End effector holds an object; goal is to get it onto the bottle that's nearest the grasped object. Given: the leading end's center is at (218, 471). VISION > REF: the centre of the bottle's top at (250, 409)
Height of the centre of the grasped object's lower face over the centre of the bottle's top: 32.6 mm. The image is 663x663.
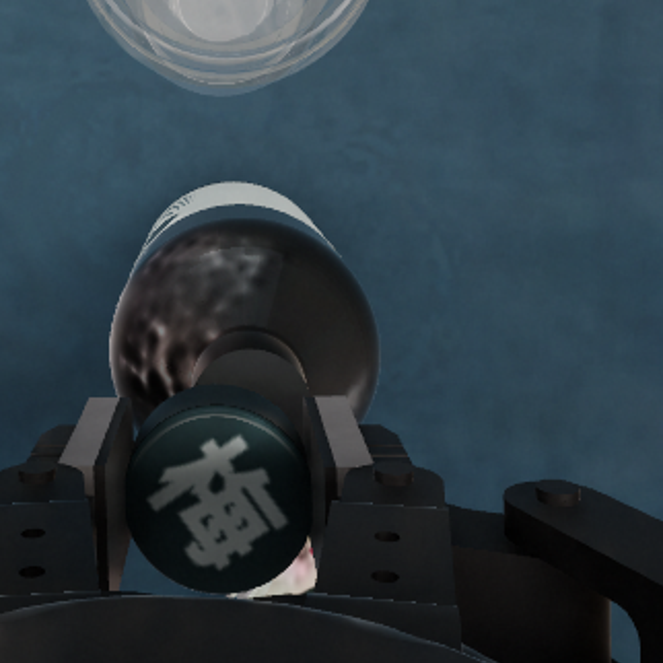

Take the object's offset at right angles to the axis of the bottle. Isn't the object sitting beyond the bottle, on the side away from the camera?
Yes

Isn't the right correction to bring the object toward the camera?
Yes

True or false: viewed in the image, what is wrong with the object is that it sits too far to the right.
False

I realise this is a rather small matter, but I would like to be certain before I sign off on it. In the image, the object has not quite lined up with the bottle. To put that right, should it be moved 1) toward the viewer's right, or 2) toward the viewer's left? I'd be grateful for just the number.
1

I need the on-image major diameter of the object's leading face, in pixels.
180 px

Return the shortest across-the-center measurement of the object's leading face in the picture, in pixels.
173 px

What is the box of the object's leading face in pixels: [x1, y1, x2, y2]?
[130, 383, 308, 558]

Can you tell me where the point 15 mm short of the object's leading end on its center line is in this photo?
(217, 502)

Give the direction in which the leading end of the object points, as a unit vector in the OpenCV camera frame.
[0.10, -0.03, 0.99]

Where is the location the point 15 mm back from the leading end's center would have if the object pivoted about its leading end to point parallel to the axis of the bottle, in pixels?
(219, 503)

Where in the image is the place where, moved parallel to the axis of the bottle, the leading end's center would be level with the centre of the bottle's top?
(217, 416)
